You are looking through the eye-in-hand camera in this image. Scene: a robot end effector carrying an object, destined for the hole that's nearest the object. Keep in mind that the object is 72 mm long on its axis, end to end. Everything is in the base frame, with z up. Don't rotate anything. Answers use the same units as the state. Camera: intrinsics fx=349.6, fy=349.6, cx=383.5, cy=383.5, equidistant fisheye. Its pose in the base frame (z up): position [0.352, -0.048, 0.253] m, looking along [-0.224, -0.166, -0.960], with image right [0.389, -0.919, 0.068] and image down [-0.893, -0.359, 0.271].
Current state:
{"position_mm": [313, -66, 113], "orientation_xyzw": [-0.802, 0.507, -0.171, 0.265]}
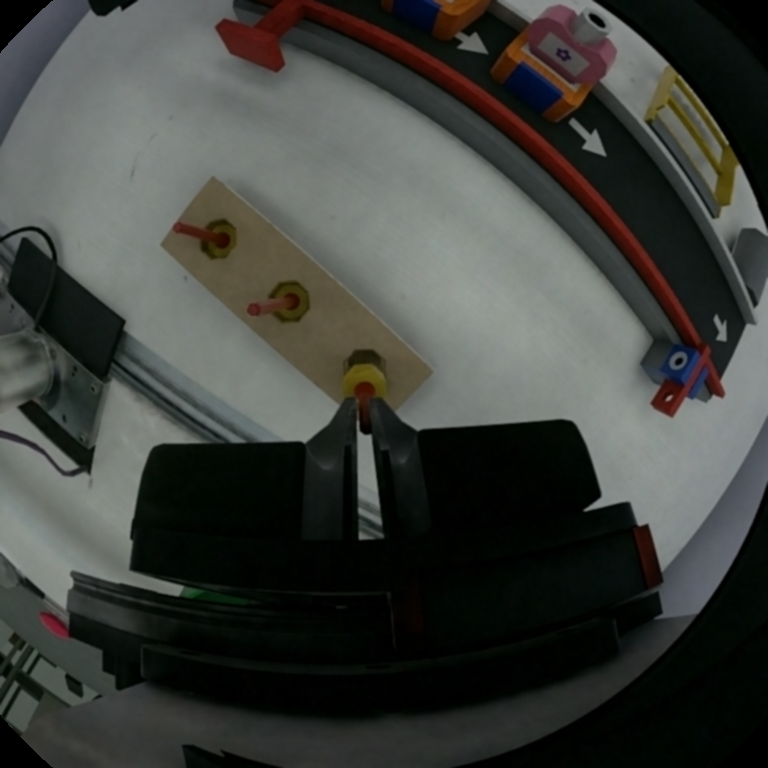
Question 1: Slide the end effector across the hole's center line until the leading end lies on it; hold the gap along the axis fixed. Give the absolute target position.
[313, -67, 113]
